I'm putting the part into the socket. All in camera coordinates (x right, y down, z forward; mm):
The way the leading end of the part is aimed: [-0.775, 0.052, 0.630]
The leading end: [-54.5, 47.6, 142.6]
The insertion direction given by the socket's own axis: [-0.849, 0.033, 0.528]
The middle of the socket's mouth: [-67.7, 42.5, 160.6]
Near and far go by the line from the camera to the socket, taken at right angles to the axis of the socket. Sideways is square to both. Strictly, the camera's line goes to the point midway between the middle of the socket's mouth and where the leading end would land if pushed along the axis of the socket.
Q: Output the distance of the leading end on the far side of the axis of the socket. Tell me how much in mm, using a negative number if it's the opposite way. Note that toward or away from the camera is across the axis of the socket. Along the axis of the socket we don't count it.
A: -5.4
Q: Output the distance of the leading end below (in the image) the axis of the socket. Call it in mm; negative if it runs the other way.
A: 8.5
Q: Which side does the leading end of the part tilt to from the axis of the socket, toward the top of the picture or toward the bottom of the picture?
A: Up
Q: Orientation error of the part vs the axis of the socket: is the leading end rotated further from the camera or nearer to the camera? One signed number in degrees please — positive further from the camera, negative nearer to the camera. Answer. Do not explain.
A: 7
